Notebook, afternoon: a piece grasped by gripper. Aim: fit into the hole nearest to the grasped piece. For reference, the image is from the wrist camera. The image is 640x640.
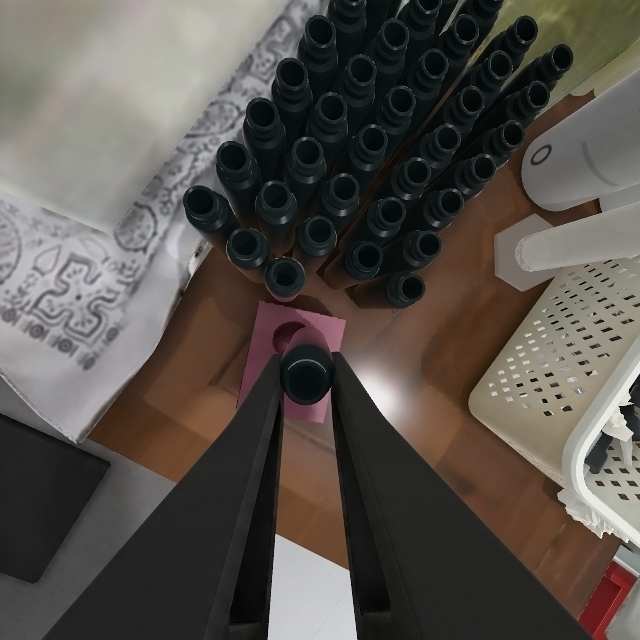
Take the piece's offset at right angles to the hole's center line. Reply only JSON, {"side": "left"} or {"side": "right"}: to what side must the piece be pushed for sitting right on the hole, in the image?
{"side": "left"}

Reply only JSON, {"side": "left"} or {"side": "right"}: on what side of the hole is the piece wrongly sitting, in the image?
{"side": "right"}

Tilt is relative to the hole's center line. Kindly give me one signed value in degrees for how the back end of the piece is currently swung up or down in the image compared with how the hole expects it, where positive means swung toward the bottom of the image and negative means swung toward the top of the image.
+2°

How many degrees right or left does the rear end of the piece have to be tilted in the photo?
6° right.

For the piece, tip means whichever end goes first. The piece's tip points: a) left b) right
b

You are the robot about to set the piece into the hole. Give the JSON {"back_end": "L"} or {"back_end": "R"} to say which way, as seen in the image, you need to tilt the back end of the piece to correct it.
{"back_end": "R"}
